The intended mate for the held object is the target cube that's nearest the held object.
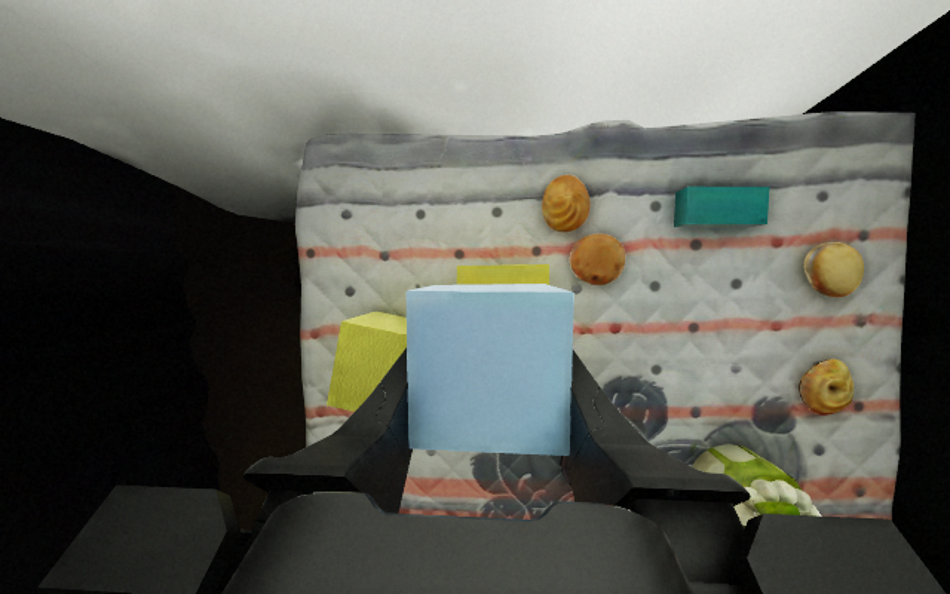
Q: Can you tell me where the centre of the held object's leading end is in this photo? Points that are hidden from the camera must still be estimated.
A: [489, 339]
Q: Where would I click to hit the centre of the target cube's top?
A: [502, 310]
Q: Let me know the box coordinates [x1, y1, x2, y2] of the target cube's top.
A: [455, 264, 550, 356]
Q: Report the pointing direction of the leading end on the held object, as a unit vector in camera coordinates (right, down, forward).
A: [0.05, -0.08, 1.00]
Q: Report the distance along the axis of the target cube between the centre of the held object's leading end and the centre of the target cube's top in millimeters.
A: Hard to tell from nearly end-on: probably 31 to 53 mm. A side view would settle it.
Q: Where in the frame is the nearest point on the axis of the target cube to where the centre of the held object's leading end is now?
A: [504, 316]
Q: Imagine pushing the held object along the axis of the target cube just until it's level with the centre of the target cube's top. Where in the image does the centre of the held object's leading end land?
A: [489, 329]
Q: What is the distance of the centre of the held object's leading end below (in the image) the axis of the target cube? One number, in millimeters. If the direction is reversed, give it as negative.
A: +12.5
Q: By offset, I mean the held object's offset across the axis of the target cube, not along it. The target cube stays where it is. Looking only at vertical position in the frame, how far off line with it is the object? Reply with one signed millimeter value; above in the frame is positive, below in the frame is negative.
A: -12.5 mm
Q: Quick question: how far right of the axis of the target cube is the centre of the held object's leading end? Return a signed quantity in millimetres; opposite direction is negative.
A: -8.1
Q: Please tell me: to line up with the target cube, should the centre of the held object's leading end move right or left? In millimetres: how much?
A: Right, 8.1 mm
